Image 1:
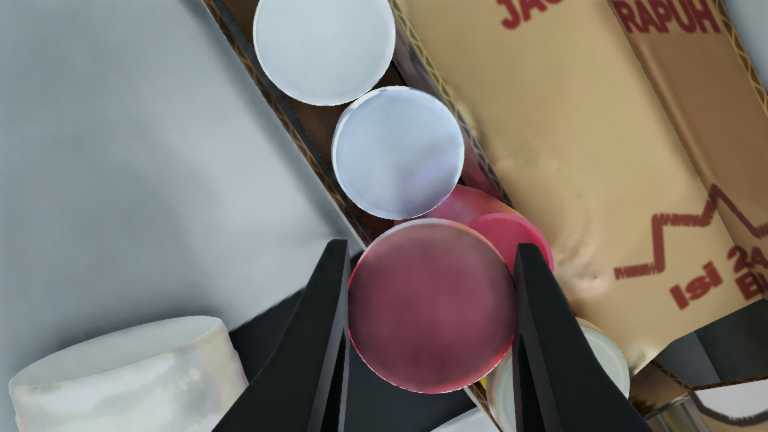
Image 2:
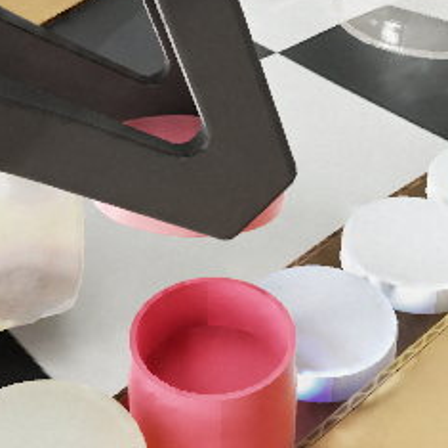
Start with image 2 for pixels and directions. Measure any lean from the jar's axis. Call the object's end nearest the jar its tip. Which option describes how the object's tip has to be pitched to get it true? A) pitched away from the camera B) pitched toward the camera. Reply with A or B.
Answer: A
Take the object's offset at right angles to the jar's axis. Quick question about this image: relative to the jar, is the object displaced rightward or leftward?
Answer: It's displaced leftward.
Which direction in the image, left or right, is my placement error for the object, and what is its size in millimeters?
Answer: Left, 3.6 mm
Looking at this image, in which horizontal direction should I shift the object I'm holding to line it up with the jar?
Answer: To the right.
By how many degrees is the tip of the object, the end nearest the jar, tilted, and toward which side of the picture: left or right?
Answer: 4° to the left
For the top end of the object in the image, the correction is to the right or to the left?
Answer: left
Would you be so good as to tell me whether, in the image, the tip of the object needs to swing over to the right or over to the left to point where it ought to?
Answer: It needs to swing 4° over to the right.
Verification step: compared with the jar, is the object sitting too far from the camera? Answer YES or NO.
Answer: YES
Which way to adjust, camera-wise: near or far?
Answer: Near.
